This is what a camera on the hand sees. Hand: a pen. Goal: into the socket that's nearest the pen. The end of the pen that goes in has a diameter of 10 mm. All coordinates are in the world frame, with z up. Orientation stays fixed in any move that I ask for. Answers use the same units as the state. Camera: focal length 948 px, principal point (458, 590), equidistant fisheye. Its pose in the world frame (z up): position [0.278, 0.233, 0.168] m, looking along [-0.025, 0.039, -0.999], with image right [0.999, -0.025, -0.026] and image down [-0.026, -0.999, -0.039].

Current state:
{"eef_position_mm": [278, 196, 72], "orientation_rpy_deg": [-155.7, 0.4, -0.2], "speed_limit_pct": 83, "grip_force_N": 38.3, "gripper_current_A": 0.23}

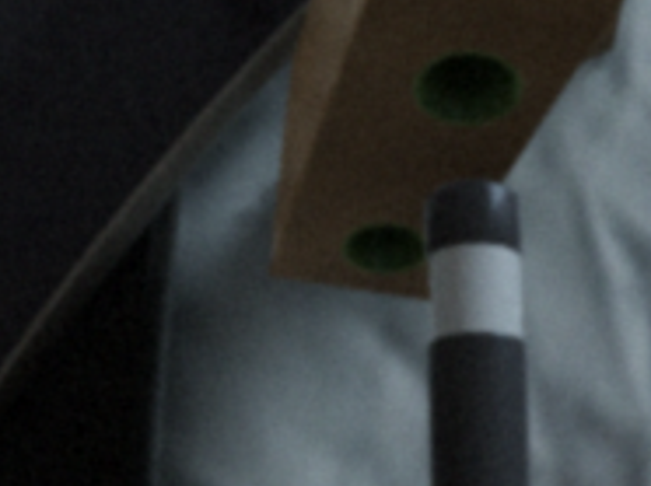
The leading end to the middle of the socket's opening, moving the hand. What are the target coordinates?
[278, 211, 69]
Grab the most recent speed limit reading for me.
83%
